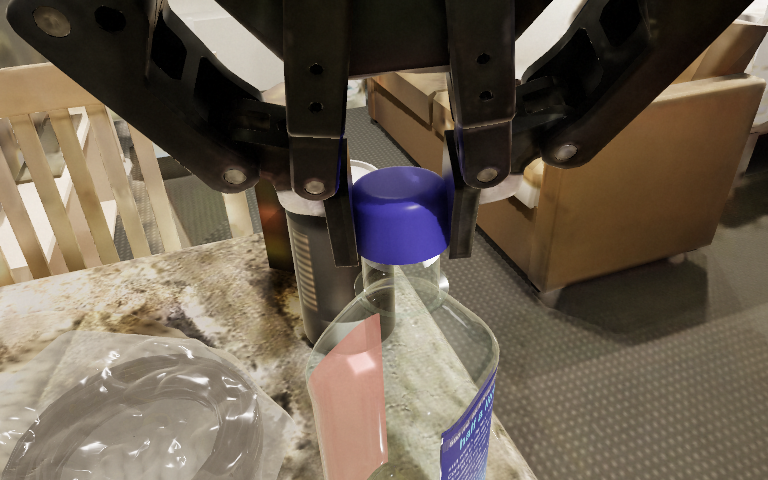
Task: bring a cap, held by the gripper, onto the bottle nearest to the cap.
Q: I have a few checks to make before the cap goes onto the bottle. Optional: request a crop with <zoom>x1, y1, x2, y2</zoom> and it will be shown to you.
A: <zoom>290, 120, 470, 300</zoom>
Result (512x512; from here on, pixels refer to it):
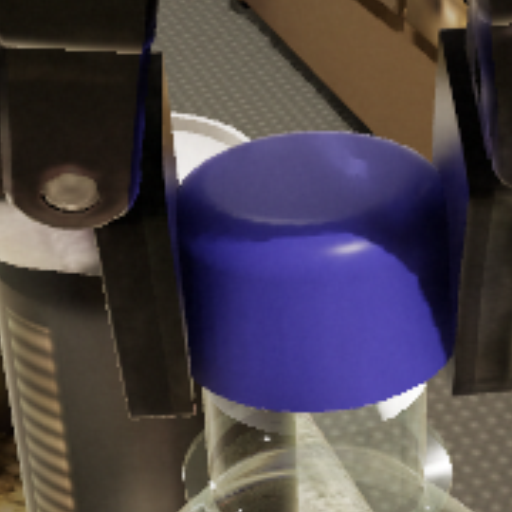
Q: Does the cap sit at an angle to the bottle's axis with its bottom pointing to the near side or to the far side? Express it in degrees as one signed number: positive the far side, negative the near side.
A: -2
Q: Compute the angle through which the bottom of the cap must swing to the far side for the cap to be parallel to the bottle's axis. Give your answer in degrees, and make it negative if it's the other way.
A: 2
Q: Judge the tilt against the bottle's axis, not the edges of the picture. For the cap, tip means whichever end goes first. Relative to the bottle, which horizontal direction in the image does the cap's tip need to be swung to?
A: Left
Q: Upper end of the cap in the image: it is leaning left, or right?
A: left
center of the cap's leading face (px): (317, 338)
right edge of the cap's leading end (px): (457, 331)
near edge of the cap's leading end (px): (319, 415)
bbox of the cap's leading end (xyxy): [178, 272, 457, 415]
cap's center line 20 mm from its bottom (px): (307, 175)
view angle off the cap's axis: 60 degrees
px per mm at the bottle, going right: 8.9
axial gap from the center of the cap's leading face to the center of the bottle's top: 4 mm
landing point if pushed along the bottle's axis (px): (317, 366)
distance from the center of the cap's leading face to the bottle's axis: 1 mm
